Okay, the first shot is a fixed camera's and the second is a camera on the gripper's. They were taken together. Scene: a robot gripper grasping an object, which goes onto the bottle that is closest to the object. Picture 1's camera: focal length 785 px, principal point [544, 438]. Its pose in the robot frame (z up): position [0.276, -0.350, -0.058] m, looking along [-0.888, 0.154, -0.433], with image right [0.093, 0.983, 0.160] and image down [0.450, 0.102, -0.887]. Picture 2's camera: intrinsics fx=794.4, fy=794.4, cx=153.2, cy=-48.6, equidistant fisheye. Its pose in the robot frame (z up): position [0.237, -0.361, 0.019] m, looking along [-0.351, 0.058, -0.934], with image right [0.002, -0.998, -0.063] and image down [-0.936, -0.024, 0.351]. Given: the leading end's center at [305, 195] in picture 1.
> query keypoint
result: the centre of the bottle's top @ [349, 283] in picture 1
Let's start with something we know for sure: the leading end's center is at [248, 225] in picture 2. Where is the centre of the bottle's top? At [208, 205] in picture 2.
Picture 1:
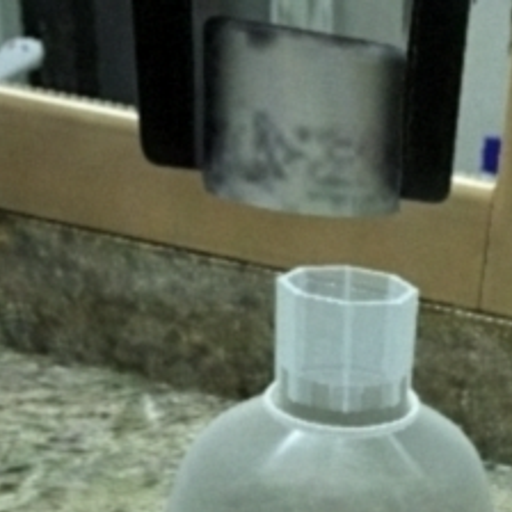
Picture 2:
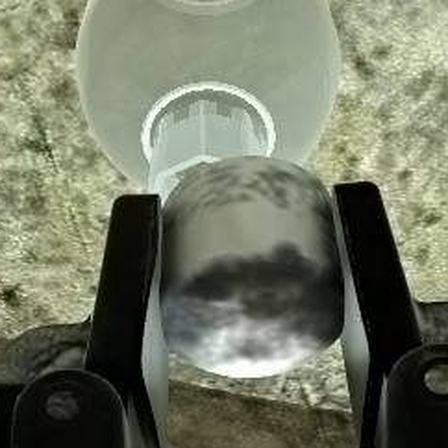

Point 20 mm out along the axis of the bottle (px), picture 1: [356, 160]
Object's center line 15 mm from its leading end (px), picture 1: [308, 87]
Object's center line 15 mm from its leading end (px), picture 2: [251, 290]
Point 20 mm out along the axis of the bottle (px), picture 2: [207, 280]
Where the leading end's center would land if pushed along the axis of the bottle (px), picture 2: [245, 171]
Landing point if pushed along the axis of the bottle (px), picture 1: [302, 292]

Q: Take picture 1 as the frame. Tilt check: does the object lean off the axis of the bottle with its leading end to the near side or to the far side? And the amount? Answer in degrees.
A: Near side, 1°

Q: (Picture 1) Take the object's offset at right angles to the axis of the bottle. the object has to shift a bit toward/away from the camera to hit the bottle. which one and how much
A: away, 7 mm

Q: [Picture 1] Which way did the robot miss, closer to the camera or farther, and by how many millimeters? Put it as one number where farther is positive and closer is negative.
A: -7 mm
